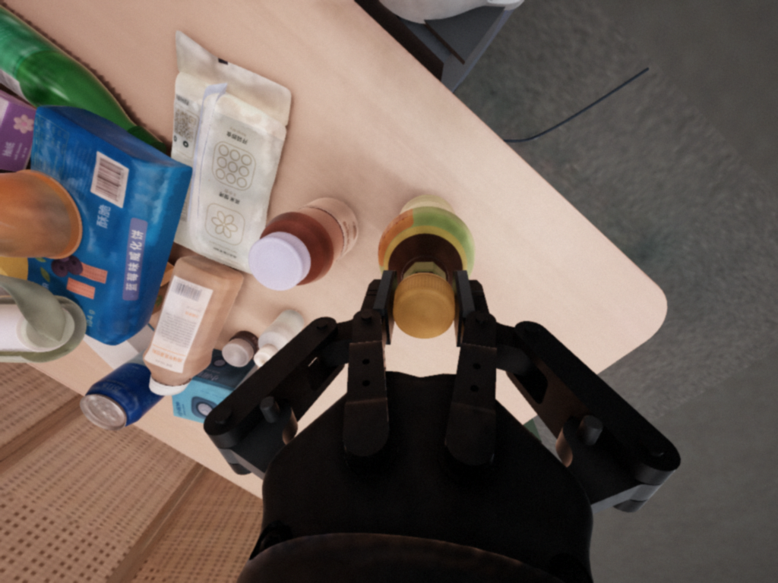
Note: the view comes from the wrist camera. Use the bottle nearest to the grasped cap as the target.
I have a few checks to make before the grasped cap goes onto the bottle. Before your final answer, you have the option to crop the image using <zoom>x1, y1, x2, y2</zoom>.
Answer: <zoom>360, 250, 470, 360</zoom>
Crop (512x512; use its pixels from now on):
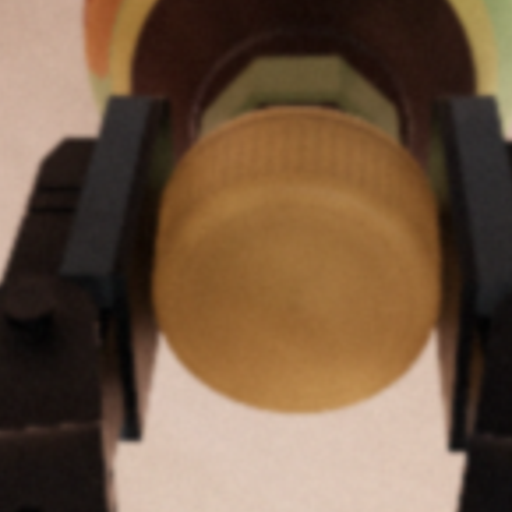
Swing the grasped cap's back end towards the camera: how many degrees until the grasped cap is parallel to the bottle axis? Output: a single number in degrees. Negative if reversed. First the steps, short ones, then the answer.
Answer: Leading end at (297, 225)
10 mm back along its center line: (295, 272)
If it were straight, that would be at (296, 264)
The difference has a component of 8.8 px further from the camera
At about 8.21 px/mm, that's 8.8 / 8.21 = 1.1 mm
Its back end leans asin(1.1 / 10) = 6° that way, so its leading end points nearer to the camera
Answer: 6
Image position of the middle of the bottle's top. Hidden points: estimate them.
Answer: (298, 185)
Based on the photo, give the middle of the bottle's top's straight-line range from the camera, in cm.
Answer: 17.5 cm
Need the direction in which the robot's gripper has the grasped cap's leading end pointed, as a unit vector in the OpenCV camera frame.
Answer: [0.12, -0.50, 0.86]
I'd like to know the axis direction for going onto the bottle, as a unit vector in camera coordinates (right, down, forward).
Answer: [0.12, -0.40, 0.91]
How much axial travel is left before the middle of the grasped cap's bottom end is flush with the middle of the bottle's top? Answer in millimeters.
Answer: 10.7 mm
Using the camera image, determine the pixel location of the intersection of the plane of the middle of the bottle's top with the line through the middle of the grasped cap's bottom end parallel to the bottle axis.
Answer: (298, 188)
